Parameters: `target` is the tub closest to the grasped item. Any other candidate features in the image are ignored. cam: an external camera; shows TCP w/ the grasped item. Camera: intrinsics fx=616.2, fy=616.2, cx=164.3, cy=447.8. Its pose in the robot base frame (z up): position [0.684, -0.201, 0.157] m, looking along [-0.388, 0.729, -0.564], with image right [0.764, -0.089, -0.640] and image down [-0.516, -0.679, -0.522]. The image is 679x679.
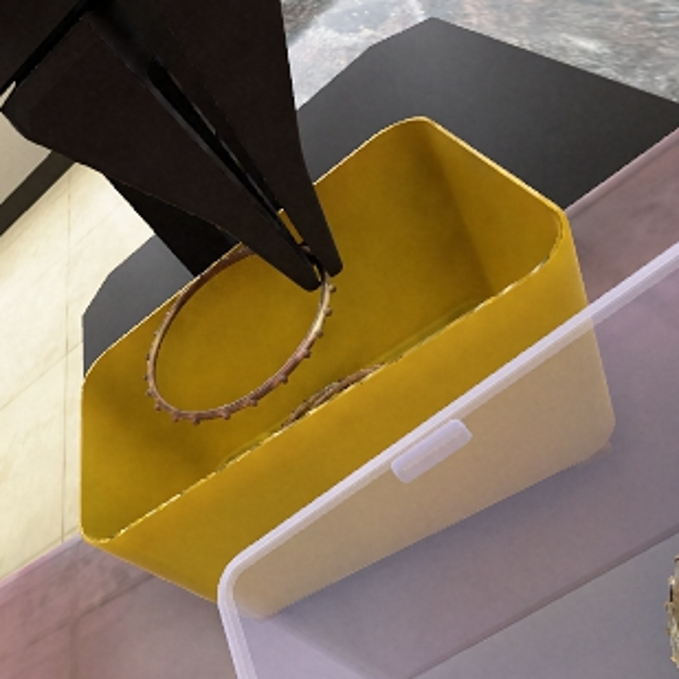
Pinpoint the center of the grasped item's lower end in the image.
(233, 330)
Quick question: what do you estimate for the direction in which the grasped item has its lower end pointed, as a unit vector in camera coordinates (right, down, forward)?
[0.61, 0.47, 0.63]
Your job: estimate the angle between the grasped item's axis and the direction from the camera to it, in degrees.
53
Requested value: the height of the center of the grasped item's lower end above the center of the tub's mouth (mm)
2.7
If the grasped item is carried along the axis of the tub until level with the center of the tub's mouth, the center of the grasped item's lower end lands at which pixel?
(239, 337)
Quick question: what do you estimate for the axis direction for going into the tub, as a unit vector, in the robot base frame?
[0.00, 0.00, -1.00]
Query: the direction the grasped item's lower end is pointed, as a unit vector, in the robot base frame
[-0.02, 0.09, -1.00]
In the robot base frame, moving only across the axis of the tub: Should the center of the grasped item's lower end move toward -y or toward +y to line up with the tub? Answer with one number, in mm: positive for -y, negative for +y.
-0.4
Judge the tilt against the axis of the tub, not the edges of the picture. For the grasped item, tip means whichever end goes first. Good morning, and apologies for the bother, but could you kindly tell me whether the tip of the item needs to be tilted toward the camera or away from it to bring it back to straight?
Toward
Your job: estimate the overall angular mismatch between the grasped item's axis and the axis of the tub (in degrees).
5
